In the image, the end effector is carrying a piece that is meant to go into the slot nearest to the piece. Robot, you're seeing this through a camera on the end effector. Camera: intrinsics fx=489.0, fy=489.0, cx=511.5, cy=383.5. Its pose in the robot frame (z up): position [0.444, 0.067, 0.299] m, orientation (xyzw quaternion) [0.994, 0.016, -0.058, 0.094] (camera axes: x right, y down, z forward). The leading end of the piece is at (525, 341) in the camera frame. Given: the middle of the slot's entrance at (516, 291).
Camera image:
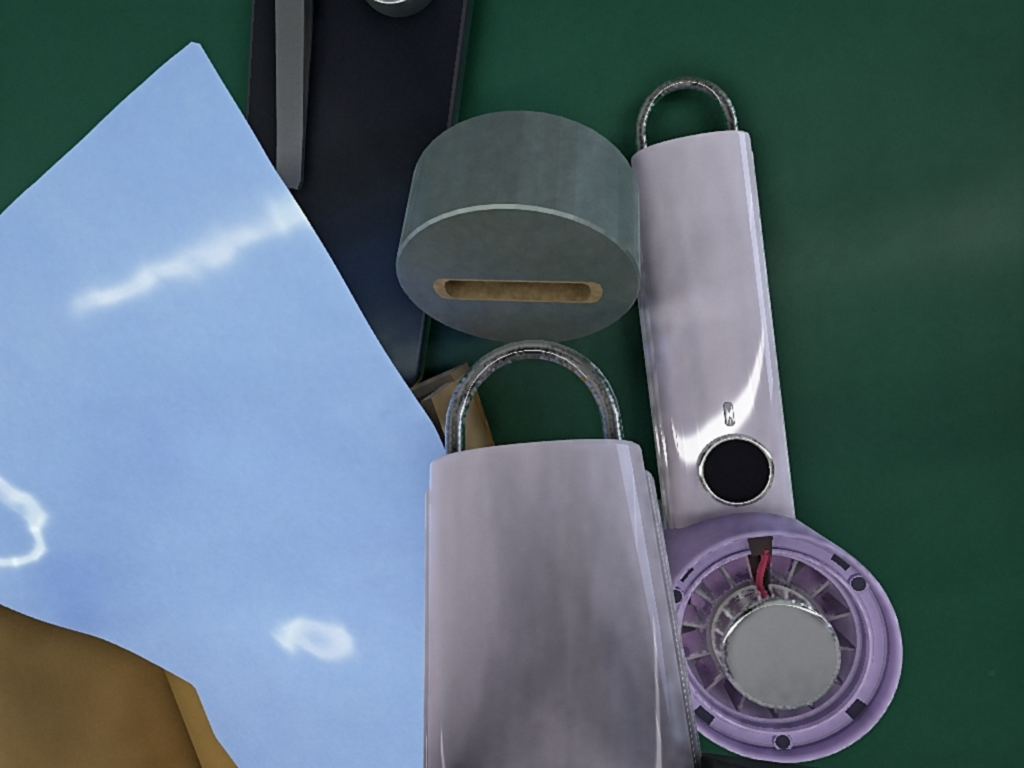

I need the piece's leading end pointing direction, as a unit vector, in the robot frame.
[-0.15, 0.83, -0.54]

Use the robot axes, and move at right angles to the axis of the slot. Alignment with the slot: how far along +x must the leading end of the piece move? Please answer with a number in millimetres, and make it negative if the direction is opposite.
-4.2

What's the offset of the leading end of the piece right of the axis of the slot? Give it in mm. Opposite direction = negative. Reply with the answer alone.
2.6

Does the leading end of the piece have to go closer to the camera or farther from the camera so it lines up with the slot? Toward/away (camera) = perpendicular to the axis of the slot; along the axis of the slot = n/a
farther

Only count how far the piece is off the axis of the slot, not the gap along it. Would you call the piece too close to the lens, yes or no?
Yes

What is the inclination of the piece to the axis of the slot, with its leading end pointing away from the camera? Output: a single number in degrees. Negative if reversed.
2

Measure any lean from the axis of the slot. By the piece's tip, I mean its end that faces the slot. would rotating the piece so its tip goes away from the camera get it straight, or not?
no

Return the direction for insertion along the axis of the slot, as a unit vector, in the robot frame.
[0.00, 0.84, -0.54]

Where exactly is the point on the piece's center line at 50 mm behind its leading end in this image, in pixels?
(549, 631)

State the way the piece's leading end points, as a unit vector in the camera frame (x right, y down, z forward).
[-0.06, -0.92, 0.39]

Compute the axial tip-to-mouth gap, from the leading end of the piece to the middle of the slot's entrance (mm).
19.6 mm

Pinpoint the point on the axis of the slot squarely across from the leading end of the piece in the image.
(509, 368)

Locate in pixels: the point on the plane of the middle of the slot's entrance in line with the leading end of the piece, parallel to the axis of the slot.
(531, 256)

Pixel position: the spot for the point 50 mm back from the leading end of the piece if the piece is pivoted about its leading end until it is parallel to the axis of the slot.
(501, 630)

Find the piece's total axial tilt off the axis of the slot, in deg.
9°
